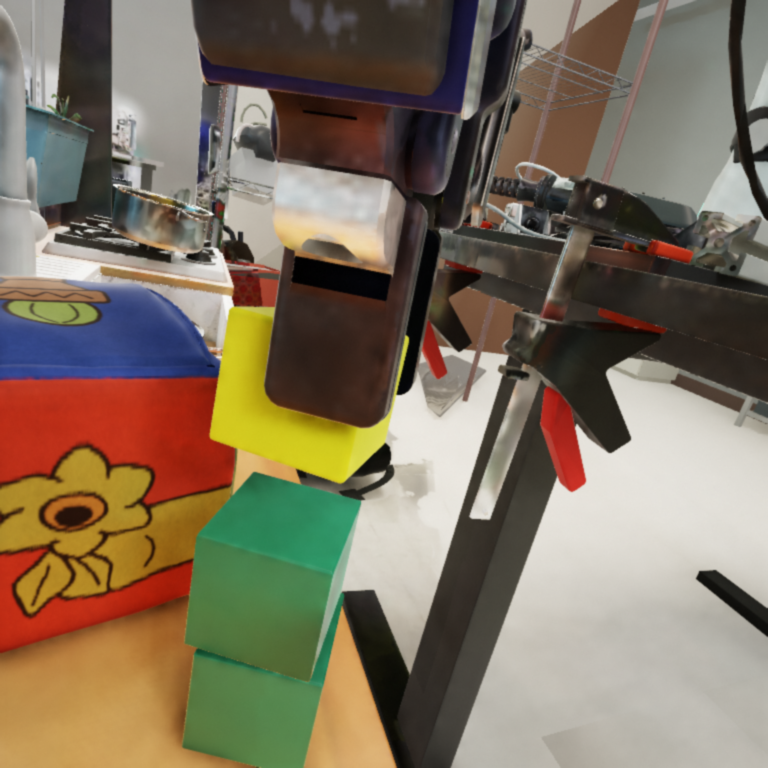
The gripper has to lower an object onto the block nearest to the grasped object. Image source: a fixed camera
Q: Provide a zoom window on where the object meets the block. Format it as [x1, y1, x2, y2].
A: [120, 360, 480, 720]
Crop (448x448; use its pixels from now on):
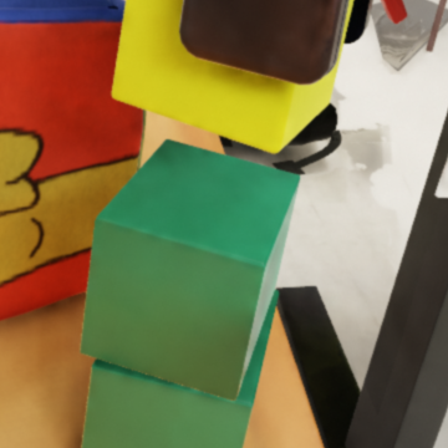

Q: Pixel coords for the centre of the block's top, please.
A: (209, 192)

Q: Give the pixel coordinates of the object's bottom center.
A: (229, 102)

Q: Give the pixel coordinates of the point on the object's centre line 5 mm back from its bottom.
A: (235, 76)

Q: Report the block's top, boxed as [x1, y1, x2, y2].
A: [92, 135, 302, 266]

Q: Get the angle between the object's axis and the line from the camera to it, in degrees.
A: 69

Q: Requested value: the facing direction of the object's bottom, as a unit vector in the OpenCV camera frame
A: [-0.23, 0.95, 0.21]

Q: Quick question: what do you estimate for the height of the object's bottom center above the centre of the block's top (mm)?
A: 18.2

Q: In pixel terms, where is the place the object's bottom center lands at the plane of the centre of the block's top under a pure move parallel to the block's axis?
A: (213, 190)

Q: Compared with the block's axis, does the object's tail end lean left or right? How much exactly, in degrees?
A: 1° right

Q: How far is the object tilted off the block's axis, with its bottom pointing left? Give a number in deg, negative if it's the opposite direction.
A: 1

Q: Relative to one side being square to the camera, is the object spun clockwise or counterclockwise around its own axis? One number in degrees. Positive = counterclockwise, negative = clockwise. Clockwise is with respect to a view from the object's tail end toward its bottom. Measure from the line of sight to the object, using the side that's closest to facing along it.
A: -21

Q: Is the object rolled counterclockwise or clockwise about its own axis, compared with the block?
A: clockwise

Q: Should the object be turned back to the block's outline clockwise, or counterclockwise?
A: counterclockwise

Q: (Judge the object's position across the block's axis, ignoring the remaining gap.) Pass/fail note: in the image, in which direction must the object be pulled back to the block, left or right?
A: Left

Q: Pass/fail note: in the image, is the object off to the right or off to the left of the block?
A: Off to the right

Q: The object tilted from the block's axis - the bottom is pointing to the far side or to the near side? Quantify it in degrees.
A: 5° to the near side
